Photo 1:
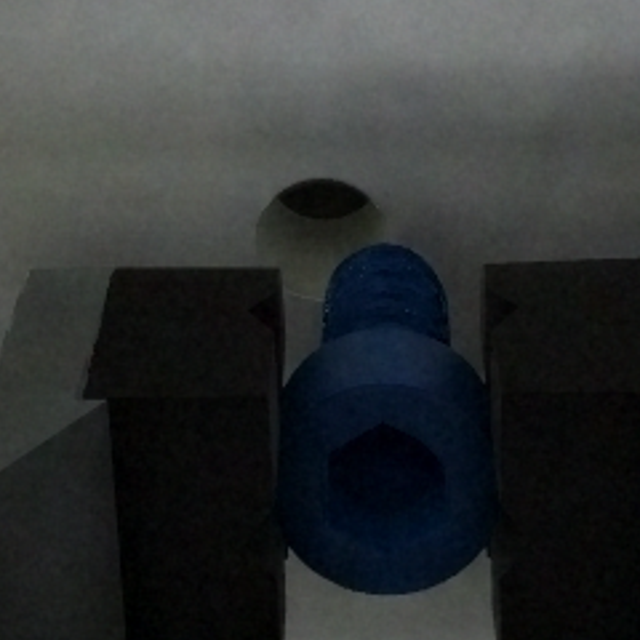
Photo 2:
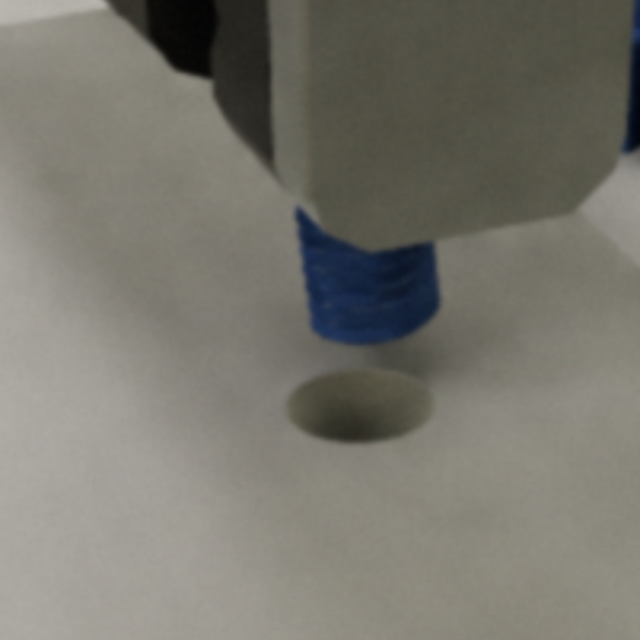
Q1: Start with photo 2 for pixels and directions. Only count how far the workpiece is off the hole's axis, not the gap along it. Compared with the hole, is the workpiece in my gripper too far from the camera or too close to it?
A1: It's too far from the camera.

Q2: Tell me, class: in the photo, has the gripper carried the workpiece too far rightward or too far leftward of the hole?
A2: It has carried it too far rightward.

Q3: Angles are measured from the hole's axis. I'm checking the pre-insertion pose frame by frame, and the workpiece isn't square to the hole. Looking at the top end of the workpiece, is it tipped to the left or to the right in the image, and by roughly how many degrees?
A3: To the left, about 4.3°

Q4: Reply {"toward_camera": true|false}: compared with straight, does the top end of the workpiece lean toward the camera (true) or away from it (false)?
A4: {"toward_camera": true}
